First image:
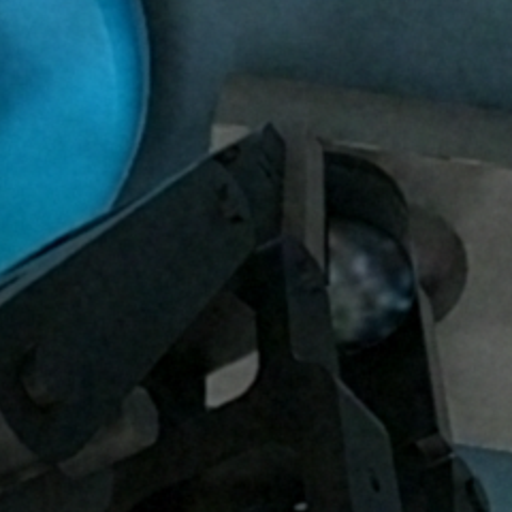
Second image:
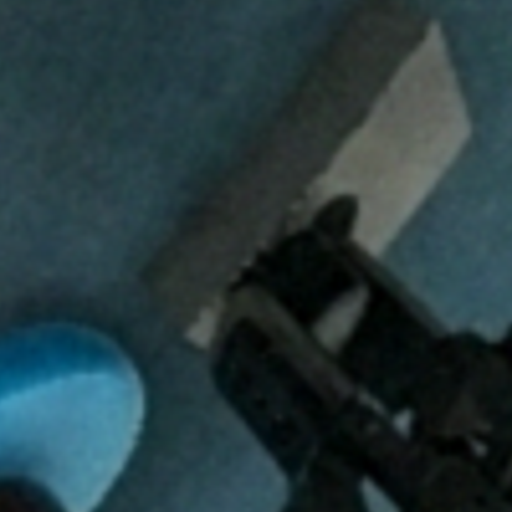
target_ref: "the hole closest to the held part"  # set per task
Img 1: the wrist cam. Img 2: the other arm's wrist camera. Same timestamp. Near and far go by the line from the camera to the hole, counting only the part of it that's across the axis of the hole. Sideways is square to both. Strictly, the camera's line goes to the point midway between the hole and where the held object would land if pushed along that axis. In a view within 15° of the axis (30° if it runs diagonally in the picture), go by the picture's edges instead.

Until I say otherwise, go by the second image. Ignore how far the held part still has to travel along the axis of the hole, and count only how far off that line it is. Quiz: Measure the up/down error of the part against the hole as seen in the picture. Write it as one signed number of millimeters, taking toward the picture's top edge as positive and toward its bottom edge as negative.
-11.1 mm
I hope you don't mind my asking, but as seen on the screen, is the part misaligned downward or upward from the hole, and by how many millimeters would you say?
Downward, 11.1 mm
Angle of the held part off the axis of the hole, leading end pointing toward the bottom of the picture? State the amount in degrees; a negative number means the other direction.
+2.0
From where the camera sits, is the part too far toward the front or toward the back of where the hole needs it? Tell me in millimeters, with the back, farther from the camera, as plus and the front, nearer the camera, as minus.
-11.2 mm
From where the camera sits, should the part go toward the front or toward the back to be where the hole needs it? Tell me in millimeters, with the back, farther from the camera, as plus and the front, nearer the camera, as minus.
+11.2 mm
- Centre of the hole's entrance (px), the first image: [379, 271]
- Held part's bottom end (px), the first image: [325, 219]
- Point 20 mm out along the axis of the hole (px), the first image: [378, 349]
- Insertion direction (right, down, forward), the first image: [0.08, -0.40, 0.91]
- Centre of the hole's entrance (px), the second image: [312, 253]
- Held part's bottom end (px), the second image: [273, 282]
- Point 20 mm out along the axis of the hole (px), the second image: [363, 313]
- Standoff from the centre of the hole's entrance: 1.5 mm
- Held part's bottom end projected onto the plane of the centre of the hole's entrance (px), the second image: [269, 277]
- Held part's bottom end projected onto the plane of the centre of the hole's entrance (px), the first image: [326, 214]
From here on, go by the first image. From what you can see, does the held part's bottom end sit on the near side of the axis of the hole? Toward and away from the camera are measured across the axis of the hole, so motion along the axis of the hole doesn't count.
Yes
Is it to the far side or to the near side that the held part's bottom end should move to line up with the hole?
Far side
